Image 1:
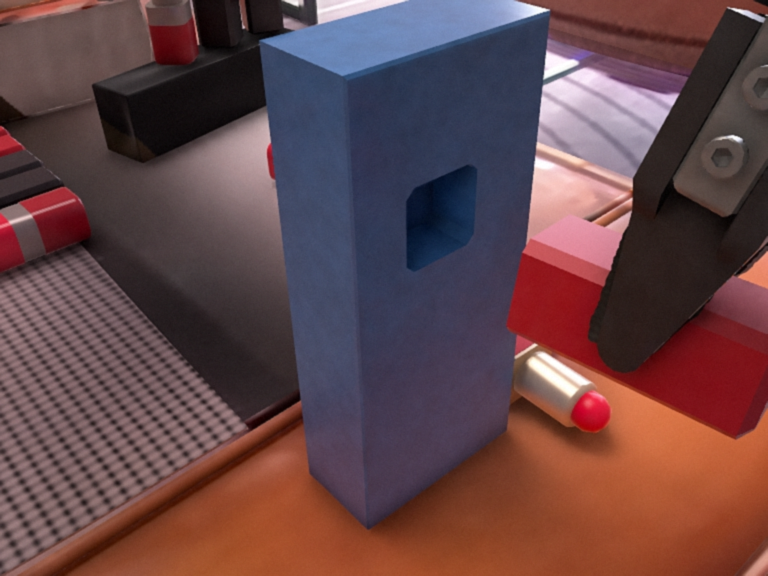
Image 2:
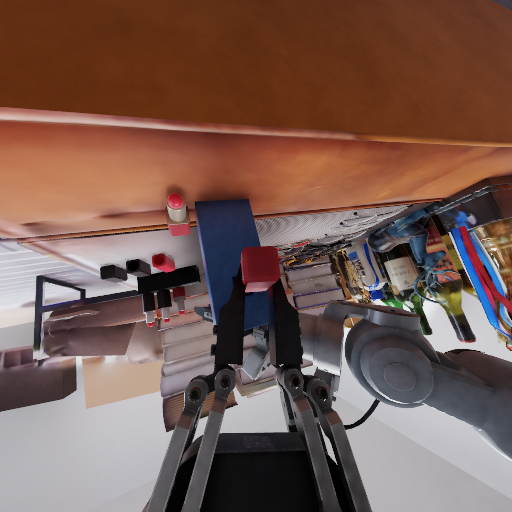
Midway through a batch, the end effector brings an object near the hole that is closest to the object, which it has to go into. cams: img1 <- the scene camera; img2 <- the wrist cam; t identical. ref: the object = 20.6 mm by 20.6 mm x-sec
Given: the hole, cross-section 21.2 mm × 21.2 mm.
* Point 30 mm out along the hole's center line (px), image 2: (253,278)
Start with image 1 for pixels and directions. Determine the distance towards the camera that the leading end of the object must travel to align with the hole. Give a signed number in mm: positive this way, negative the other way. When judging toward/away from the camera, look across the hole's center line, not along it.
-0.4
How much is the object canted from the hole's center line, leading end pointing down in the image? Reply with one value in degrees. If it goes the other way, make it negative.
5.1
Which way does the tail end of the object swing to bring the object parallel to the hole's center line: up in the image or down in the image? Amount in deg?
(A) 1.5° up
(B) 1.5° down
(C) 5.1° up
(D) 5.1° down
D
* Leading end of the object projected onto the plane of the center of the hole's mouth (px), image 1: (440,218)
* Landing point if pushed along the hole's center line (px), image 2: (245,284)
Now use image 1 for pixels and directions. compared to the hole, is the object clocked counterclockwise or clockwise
clockwise
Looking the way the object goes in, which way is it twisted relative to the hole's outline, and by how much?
Clockwise, 8.9°
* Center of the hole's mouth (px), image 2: (244,284)
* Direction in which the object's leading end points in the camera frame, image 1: [-0.78, -0.39, 0.50]
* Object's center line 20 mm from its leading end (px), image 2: (256,273)
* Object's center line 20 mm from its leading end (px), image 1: (634,313)
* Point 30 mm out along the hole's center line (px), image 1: (548,275)
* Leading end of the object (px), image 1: (539,272)
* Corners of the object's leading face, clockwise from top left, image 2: (239,266), (265,265), (268,290), (241,292)
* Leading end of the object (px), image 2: (253,278)
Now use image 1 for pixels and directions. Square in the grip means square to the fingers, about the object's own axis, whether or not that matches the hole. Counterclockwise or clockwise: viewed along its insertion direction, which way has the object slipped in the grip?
It has slipped counterclockwise in the grip.
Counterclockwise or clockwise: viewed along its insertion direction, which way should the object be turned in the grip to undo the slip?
It should be turned clockwise in the grip.
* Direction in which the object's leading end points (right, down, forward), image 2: [-0.10, 0.30, 0.95]
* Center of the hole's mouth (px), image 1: (442,218)
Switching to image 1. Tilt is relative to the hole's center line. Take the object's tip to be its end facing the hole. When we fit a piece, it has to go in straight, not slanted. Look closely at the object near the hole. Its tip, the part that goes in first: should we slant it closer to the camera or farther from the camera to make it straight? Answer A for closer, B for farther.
B
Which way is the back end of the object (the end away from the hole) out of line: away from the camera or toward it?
Away from the camera
